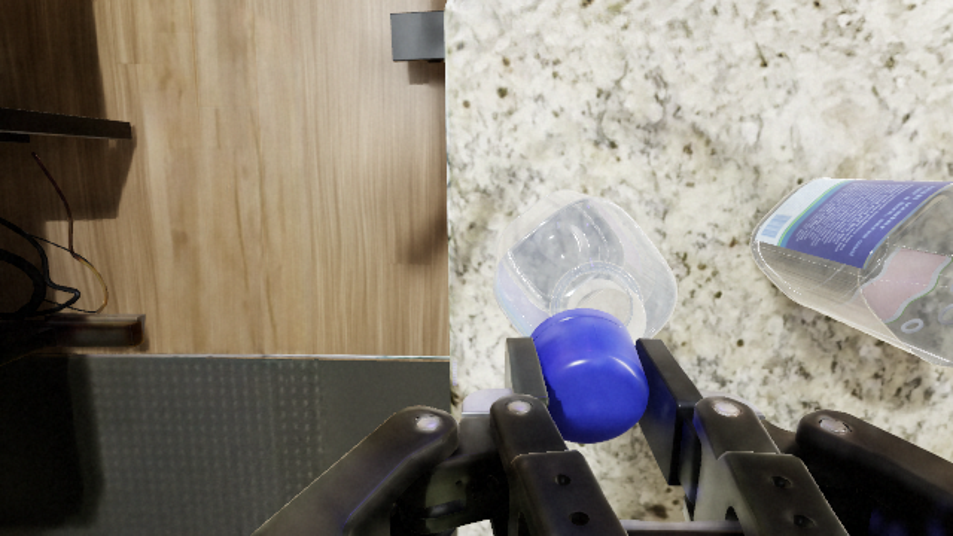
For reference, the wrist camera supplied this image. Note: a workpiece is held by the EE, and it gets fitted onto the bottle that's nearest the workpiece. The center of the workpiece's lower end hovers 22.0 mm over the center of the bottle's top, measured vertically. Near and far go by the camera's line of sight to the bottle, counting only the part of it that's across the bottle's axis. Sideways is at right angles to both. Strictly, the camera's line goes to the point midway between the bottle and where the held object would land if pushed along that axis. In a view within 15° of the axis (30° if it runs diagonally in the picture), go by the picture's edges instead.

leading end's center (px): [578, 352]
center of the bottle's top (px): [606, 321]
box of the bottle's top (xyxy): [566, 282, 646, 359]
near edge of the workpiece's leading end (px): [554, 313]
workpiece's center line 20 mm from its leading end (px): [590, 400]
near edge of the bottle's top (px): [588, 286]
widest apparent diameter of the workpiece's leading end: 109 px
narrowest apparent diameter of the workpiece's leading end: 86 px
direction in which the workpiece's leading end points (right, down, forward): [-0.01, -0.48, 0.87]
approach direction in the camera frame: [0.05, -0.16, 0.99]
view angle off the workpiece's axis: 38°
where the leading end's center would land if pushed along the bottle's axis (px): [570, 332]
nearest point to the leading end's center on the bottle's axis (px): [618, 340]

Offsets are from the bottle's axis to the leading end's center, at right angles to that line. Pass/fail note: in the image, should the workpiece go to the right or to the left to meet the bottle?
To the right

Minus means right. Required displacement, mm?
-11.6 mm

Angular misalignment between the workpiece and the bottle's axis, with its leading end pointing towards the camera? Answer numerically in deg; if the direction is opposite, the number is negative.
19

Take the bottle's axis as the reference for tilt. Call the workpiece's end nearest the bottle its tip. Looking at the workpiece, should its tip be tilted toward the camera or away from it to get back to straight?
away
